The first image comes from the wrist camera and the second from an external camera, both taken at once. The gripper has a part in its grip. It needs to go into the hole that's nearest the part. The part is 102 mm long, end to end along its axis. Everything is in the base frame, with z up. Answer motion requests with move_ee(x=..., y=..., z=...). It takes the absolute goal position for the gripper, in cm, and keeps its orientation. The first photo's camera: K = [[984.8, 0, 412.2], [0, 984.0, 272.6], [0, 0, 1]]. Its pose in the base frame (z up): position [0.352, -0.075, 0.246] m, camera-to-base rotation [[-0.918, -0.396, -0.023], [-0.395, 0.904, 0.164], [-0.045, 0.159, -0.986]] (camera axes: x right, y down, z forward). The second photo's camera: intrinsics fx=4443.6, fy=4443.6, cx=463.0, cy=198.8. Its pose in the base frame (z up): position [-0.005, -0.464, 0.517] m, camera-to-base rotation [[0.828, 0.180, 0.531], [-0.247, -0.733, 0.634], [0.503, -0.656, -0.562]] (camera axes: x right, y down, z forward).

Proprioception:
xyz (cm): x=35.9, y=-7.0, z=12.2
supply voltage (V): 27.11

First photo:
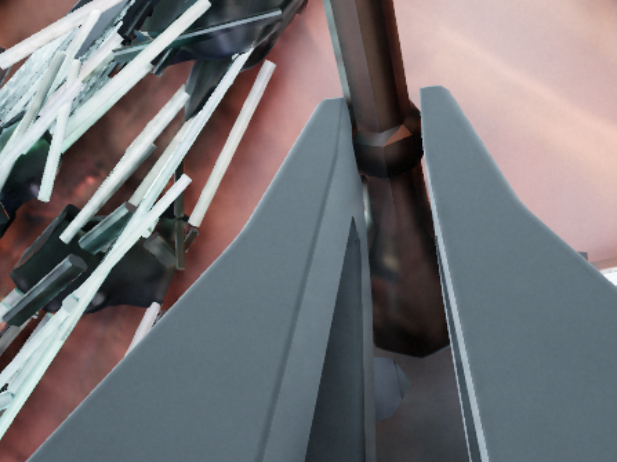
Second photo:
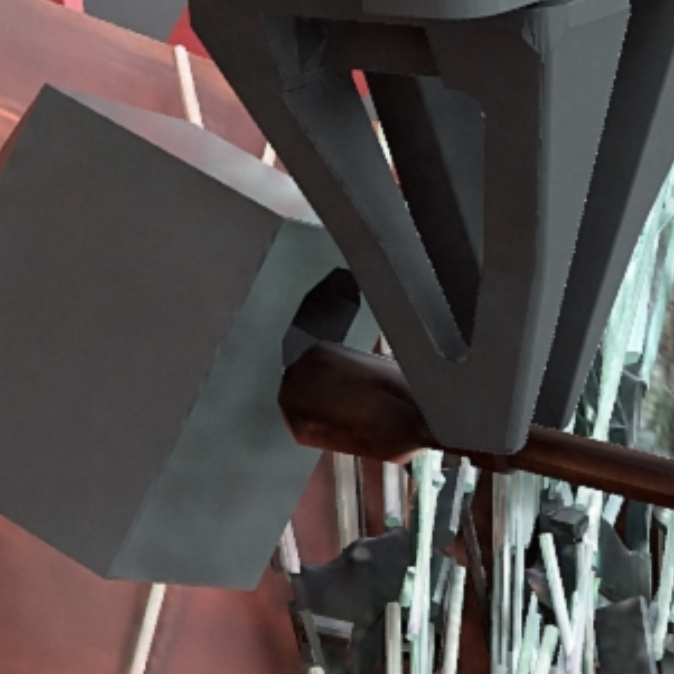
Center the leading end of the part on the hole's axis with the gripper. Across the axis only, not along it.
move_ee(x=36.9, y=-6.2, z=12.6)
